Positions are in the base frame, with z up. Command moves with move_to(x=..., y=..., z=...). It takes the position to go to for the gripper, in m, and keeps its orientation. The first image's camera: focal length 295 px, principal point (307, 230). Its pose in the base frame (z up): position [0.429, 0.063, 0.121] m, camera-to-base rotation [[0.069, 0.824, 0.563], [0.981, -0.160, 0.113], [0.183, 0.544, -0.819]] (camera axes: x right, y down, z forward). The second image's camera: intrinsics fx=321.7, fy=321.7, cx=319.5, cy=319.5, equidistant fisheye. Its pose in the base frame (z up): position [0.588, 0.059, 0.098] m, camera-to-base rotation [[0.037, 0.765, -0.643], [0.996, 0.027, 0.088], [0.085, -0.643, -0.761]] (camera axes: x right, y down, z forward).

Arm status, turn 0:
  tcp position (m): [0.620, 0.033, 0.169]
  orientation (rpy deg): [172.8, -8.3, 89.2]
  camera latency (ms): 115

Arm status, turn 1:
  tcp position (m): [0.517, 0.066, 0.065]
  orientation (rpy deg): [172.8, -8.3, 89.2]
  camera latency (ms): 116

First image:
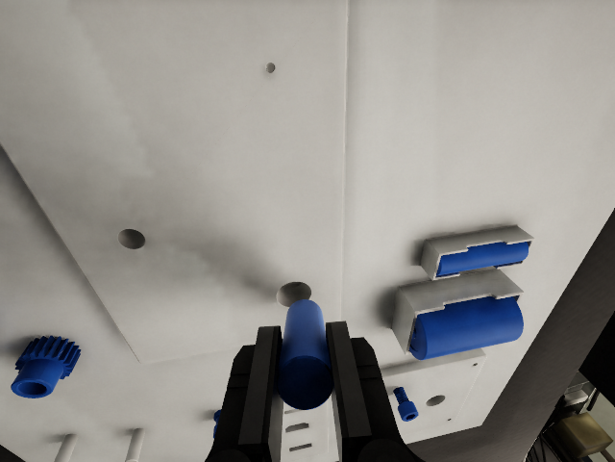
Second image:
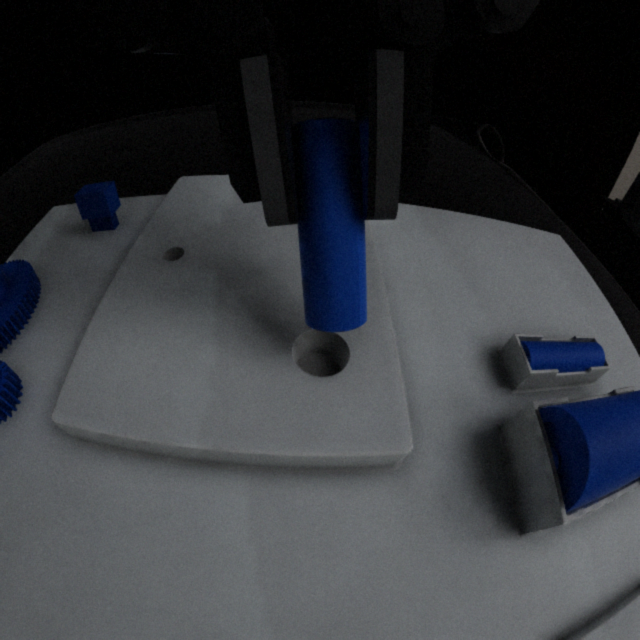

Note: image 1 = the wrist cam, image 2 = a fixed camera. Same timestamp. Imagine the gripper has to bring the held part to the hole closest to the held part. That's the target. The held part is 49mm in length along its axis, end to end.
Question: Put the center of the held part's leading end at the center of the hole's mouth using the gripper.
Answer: move_to(x=0.517, y=0.063, z=0.051)
